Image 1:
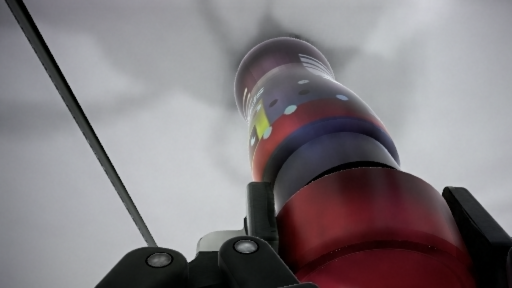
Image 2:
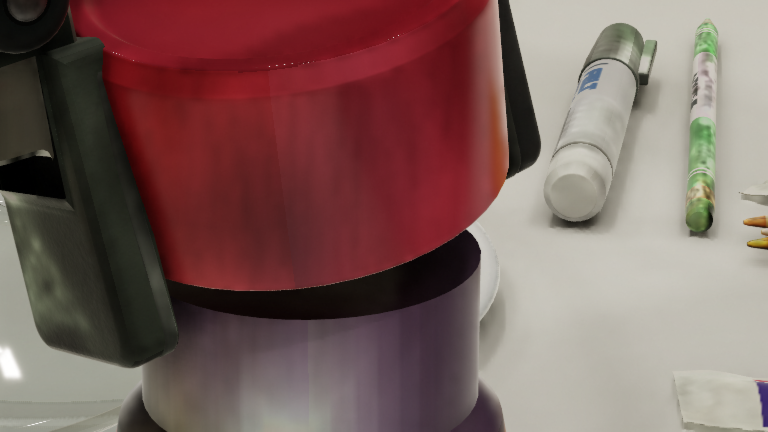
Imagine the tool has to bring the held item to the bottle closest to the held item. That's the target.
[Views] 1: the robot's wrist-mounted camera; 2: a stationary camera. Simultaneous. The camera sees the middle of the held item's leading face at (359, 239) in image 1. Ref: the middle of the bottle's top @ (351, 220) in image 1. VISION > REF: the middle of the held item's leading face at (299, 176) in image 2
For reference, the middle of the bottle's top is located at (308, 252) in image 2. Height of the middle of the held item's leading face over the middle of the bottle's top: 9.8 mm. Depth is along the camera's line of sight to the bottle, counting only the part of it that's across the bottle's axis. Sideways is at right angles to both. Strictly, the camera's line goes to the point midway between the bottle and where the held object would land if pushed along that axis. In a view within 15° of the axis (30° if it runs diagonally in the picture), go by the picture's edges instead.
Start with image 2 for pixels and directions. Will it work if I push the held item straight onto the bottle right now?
No. Swing the held item's tail end 6° right and 10° away from the camera, pivoting on its leading end. Shift the held item 0.9 mm right. Then guide it straight on.
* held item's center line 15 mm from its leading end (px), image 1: (367, 277)
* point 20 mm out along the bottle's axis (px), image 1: (374, 264)
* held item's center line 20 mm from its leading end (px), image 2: (280, 25)
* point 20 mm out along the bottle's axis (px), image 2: (306, 94)
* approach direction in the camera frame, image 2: [0.00, 0.94, 0.35]
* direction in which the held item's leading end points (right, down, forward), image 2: [0.09, 0.86, 0.50]
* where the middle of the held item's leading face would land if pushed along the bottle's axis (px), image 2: (300, 252)
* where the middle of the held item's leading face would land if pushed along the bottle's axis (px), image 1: (349, 218)
